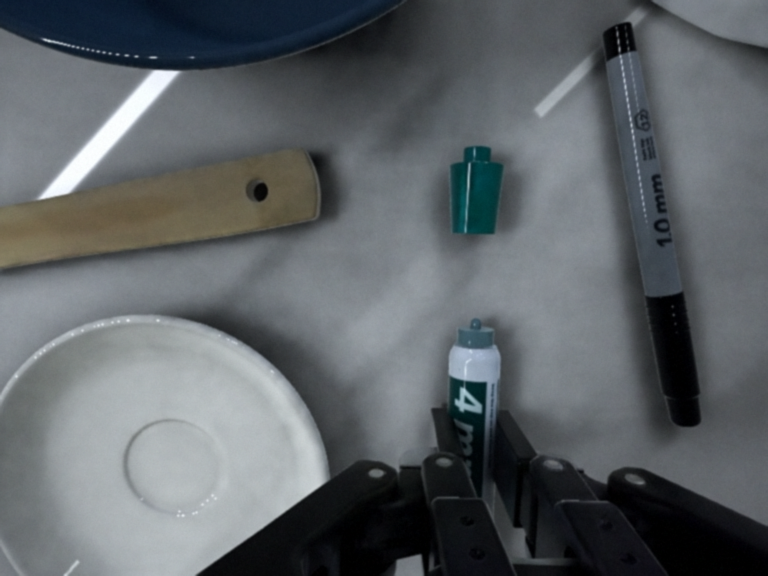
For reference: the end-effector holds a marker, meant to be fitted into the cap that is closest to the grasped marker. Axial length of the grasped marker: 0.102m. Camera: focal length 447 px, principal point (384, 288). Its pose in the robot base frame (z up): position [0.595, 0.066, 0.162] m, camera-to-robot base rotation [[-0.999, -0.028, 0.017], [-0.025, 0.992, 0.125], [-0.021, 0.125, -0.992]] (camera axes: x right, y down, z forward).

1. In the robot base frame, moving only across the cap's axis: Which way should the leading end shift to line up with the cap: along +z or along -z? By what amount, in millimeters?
0 mm
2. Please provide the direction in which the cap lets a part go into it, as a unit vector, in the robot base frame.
[0.00, -1.00, 0.00]
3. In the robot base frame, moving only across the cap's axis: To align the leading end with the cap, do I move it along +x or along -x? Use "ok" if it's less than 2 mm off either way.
+x
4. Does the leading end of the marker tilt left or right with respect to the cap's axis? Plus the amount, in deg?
left, 1 deg
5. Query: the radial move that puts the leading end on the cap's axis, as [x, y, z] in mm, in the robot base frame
[2.4, 0.0, -0.3]
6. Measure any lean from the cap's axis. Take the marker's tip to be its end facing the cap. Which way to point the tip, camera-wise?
Toward the camera.
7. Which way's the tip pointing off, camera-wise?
Away from the camera.
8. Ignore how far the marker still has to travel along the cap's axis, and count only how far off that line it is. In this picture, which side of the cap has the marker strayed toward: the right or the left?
It has strayed toward the right.
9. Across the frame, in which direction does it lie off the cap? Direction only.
right
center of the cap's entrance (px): (473, 233)
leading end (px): (476, 318)
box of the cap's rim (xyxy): [453, 233, 493, 234]
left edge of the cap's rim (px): (453, 233)
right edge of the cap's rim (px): (493, 234)
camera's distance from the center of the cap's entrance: 15.5 cm
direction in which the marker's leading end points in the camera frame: [0.02, -1.00, -0.08]
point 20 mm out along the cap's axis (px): (470, 292)
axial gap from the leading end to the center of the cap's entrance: 29 mm
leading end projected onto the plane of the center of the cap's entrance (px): (480, 233)
